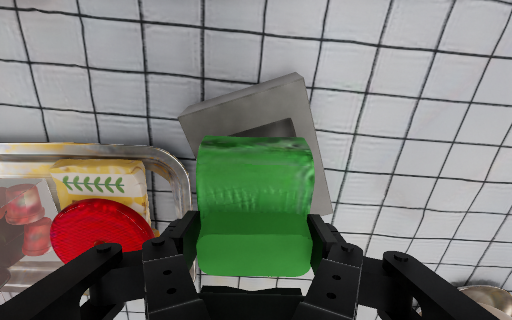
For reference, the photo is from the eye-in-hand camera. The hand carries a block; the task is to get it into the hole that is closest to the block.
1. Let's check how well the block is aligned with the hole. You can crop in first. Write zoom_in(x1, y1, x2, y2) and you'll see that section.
zoom_in(130, 70, 360, 300)
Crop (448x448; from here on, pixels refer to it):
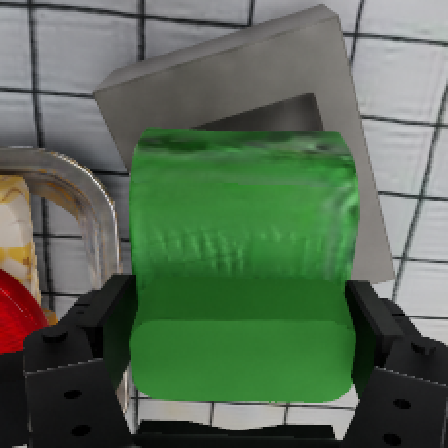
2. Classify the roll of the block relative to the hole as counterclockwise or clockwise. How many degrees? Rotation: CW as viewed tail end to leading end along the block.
18° clockwise
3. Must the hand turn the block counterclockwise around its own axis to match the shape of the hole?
yes
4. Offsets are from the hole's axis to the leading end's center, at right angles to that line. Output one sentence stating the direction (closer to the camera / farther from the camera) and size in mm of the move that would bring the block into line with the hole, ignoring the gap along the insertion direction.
Move it 7.2 mm farther from the camera.
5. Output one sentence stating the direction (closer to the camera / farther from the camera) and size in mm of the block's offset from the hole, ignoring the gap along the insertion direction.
The block is 7.2 mm closer to the camera.
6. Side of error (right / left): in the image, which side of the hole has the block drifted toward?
Left
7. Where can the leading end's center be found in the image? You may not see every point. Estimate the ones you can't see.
(240, 214)
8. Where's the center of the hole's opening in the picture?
(255, 188)
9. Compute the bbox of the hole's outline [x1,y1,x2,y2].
[150, 90, 350, 271]
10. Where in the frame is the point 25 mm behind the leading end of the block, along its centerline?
(239, 252)
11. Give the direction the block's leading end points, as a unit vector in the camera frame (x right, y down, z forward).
[0.00, -0.40, 0.92]
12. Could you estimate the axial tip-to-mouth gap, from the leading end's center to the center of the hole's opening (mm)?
34.9
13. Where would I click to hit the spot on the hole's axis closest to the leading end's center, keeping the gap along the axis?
(258, 231)
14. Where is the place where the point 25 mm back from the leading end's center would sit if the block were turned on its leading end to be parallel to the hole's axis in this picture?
(240, 253)
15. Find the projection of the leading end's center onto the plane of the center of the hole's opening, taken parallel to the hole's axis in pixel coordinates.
(240, 173)
